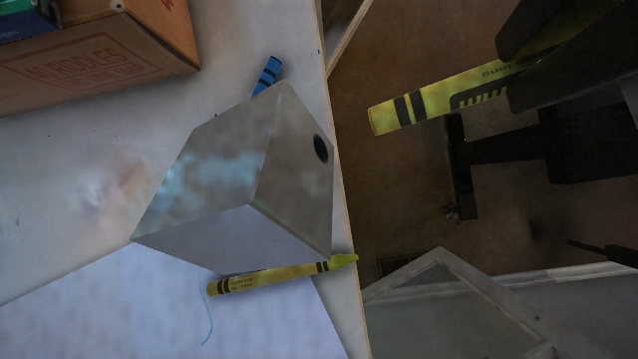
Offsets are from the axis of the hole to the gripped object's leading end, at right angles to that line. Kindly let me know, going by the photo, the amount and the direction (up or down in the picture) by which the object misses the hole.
Up, 2.1 mm

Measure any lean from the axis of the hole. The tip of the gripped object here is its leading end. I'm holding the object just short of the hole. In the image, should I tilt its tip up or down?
Down

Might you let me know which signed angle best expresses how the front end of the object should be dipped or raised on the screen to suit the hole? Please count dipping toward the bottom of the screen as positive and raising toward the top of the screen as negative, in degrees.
+1.7°

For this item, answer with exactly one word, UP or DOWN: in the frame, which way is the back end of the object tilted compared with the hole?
DOWN

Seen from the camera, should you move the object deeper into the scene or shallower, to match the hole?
Deeper

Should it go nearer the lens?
No
